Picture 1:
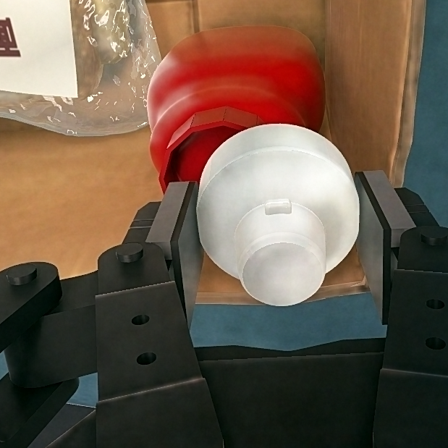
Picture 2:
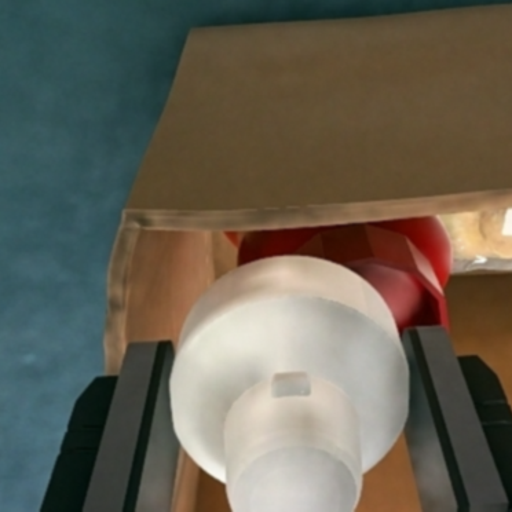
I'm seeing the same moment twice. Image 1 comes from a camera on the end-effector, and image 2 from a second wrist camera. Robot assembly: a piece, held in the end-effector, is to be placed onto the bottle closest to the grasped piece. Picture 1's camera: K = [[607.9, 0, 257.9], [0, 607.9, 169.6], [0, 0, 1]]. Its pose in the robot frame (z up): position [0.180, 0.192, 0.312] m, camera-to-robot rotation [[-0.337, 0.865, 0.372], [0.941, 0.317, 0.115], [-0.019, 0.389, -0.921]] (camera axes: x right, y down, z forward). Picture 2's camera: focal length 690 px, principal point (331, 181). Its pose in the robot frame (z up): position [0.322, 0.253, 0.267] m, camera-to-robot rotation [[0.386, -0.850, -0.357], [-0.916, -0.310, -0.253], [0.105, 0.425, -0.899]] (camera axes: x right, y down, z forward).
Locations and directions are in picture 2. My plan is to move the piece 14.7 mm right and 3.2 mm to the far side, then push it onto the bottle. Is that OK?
No. Swing the piece's tail end 6° to the far side, pivoting on its leading end. Then make that move, and push it straight on.
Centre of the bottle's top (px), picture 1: (222, 181)
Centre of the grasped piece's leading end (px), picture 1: (276, 192)
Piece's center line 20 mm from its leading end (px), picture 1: (279, 235)
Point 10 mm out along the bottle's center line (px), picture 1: (219, 196)
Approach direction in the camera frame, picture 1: [0.02, -0.39, 0.92]
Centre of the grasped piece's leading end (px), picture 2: (289, 353)
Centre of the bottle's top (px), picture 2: (363, 333)
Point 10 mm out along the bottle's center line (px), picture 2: (370, 366)
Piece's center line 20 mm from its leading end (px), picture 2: (292, 423)
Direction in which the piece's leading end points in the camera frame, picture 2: [-0.08, -0.34, 0.94]
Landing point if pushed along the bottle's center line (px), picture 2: (288, 333)
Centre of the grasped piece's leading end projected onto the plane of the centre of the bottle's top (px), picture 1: (276, 183)
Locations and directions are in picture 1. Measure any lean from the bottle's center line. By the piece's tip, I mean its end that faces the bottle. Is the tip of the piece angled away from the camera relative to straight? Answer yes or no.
no
